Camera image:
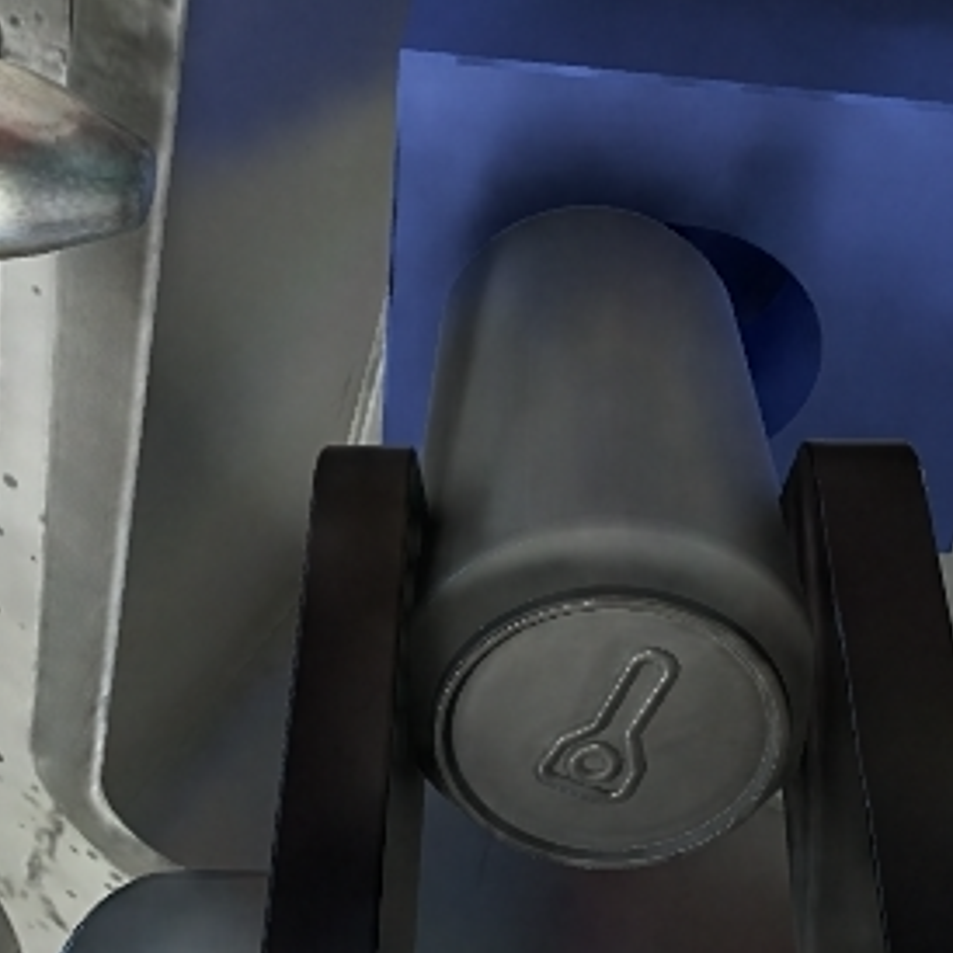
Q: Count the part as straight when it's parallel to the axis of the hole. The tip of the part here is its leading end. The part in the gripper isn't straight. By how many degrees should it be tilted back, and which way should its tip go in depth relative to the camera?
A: 9°, tip toward the camera

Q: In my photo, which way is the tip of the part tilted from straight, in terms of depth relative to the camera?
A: Away from the camera

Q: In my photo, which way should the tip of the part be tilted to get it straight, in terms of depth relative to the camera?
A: Toward the camera

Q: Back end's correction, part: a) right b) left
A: b

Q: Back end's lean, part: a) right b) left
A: a

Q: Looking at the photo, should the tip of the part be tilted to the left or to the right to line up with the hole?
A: To the right.

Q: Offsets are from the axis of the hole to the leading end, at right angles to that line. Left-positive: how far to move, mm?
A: -7.4 mm

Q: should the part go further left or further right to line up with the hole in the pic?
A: further right

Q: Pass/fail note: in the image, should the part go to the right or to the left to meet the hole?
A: To the right

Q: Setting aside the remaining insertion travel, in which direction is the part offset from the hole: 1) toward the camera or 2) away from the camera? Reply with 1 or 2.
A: 1
